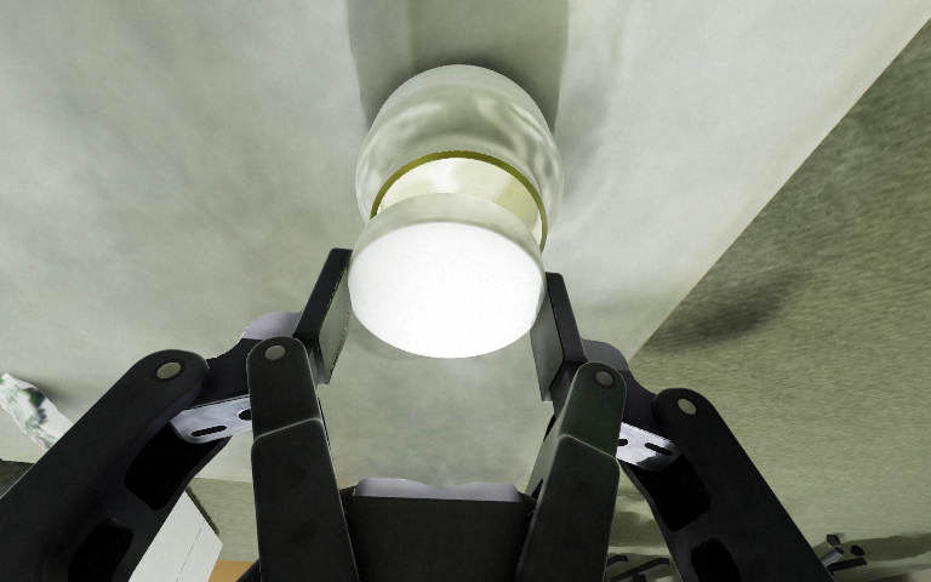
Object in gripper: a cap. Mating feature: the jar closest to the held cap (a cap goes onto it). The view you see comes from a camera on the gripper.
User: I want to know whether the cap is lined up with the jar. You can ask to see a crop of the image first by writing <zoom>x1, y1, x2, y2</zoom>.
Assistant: <zoom>260, 30, 590, 360</zoom>
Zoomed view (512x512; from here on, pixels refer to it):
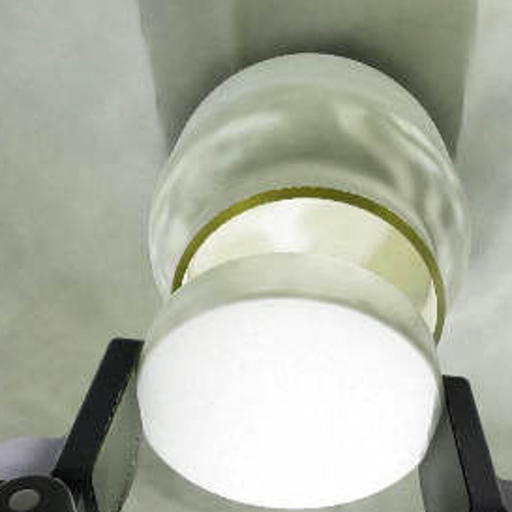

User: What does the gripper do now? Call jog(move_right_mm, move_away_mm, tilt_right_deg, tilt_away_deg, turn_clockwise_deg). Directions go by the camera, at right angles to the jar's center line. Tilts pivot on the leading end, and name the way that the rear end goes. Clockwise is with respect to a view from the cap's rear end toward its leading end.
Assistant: jog(3.0, -10.9, 0, -4, 0)
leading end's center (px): (292, 379)
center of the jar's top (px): (308, 325)
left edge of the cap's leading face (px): (146, 372)
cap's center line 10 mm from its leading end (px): (290, 412)
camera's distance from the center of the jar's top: 12.5 cm
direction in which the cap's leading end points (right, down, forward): [0.01, -0.72, 0.70]
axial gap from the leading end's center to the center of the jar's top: 0.6 cm
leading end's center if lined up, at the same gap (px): (307, 340)
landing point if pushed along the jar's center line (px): (292, 364)
